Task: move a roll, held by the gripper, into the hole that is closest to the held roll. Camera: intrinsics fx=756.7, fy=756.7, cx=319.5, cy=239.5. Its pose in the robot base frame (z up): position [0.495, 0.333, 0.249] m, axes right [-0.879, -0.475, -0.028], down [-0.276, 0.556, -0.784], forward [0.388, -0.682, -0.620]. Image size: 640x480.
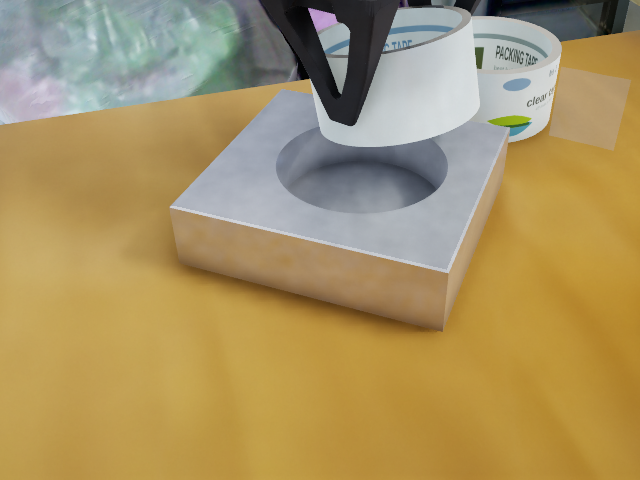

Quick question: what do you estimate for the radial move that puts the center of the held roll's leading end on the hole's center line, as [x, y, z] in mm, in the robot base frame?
[6.5, 31.6, 0.0]
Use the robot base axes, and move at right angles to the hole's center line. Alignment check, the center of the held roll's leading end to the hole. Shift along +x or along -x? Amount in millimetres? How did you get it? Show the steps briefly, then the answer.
Move right ≈ -18.8 mm, along [-0.91, -0.41, 0.00]
Move farther from the camera ≈ -26.2 mm, along [0.41, -0.91, 0.00]
x: -18.8 × -0.91 + -26.2 × 0.41 = 6.4 mm
Answer: 6.4 mm +x
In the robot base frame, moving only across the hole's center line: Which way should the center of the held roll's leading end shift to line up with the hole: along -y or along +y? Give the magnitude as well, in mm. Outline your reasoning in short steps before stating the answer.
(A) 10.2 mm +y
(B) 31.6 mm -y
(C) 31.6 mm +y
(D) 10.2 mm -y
Move right ≈ -18.8 mm, along [-0.91, -0.41, 0.00]
Move farther from the camera ≈ -26.2 mm, along [0.41, -0.91, 0.00]
y: -18.8 × -0.41 + -26.2 × -0.91 = 31.6 mm
Answer: C
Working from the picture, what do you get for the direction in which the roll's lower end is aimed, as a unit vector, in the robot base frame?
[-0.22, 0.06, -0.97]
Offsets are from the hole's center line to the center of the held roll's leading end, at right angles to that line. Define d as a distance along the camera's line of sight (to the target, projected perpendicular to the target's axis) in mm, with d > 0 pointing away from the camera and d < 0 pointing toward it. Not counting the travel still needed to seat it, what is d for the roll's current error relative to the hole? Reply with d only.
26.2
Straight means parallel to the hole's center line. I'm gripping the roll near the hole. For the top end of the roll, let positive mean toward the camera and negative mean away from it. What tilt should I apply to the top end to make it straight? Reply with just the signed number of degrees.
8
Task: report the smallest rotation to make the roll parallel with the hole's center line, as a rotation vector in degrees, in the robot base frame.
[-3, -13, 0]
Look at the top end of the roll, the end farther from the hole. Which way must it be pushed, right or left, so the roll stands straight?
Right
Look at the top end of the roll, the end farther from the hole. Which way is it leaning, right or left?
Left
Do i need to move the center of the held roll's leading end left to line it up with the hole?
yes
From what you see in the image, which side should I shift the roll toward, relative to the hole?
The left
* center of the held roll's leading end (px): (398, 113)
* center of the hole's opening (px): (361, 162)
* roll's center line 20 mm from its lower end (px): (393, 77)
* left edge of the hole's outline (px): (276, 161)
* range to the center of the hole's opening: 39.5 cm
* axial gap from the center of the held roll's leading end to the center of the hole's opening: 14.6 mm
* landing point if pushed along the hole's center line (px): (397, 137)
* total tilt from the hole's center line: 13 degrees
